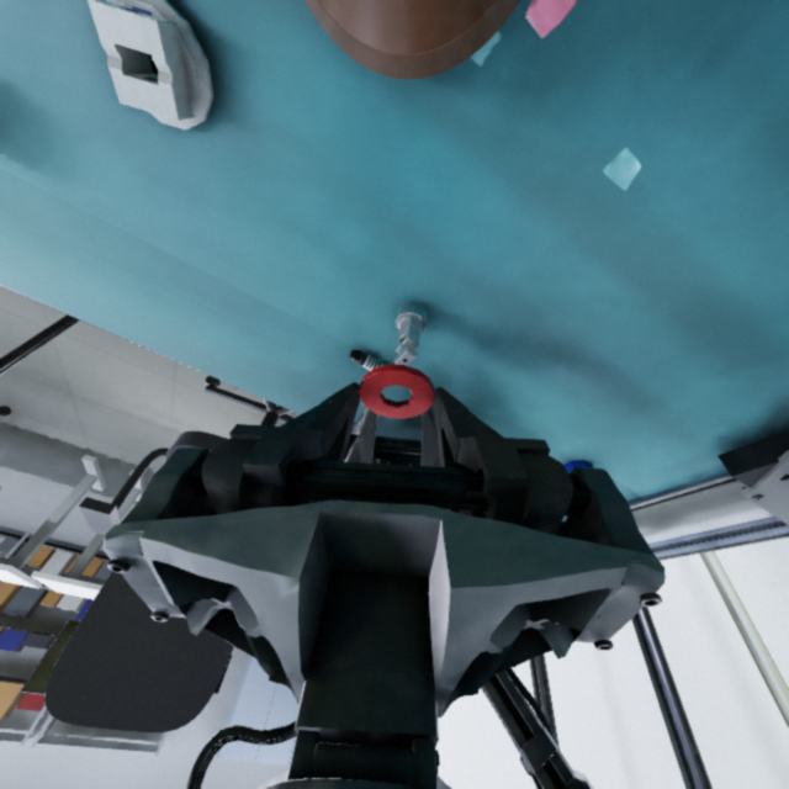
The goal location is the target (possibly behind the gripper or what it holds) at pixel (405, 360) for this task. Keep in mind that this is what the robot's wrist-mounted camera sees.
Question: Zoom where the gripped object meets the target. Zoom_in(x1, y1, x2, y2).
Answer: zoom_in(320, 320, 450, 450)
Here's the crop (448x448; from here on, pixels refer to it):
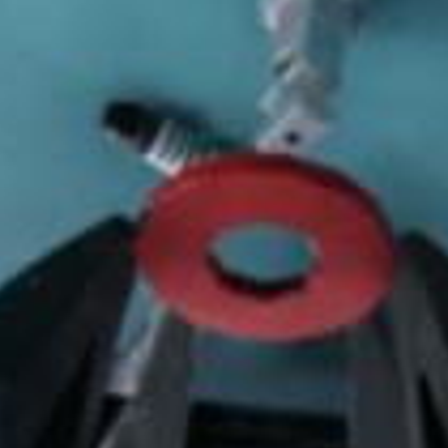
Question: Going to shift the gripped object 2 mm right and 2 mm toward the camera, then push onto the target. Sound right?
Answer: Not yet. Swing the gripped object's tail end 3.2 deg left and 3.2 deg toward the camera, pivoting on its leading end. Then make that move, and guide it straight on.
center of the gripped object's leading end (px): [264, 242]
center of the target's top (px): [292, 138]
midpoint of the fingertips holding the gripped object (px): [263, 267]
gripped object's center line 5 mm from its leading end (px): [262, 265]
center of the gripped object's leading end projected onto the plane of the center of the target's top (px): [280, 145]
